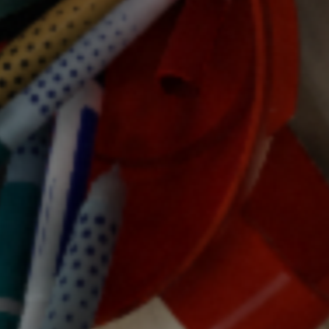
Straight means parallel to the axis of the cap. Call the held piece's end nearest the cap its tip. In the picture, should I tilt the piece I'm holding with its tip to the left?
No
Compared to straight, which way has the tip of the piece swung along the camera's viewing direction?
Away from the camera
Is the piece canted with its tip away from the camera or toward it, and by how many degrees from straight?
Tip away from the camera, 12°
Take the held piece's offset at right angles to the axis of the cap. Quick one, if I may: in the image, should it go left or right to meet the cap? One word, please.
right
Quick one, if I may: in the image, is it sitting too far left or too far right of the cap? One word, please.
left
